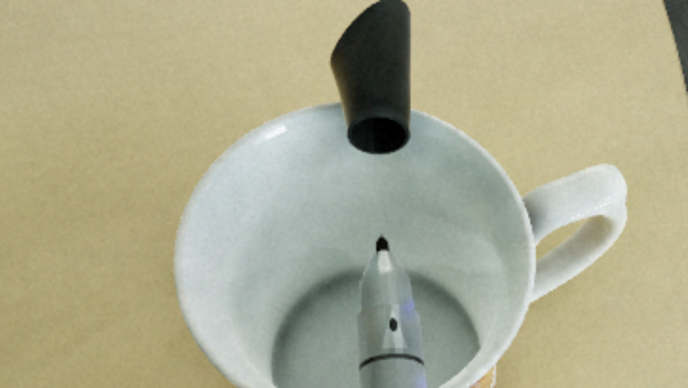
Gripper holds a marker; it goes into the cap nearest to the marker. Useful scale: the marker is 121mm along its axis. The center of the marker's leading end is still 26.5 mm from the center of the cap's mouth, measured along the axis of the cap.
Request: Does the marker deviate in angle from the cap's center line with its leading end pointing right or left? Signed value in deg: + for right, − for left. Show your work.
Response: Leading end at (381, 233)
30 mm back along its center line: (389, 342)
If it were straight, that would be at (383, 346)
The difference has a component of 6.2 px right
At about 4.27 px/mm, that's 6.2 / 4.27 = 1.5 mm
Its rear end leans asin(1.5 / 30) = 3° that way, so its leading end points left
=> -3
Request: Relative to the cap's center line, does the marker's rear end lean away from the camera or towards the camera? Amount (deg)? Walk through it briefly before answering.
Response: If it were straight, the marker would be seen about 60° from end-on
It's seen about 55° from end-on
Its rear end leans 60 - 55 = 5° towards the camera, so its leading end points away from the camera
=> 5° towards
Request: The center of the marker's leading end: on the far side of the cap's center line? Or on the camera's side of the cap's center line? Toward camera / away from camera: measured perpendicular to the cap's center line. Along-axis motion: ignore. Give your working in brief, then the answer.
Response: Leading end at (381, 233), cap at (378, 135)
Gap along the axis ≈ 26.5 mm
Pushed straight in, it lands at (379, 142)
Its miss has a component of 6.6 px away from the camera
Scale that way ≈ 2.56 px/mm
Offset = 6.6 / 2.56 = 2.6 mm
=> Far side
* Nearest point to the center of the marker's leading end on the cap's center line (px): (380, 227)
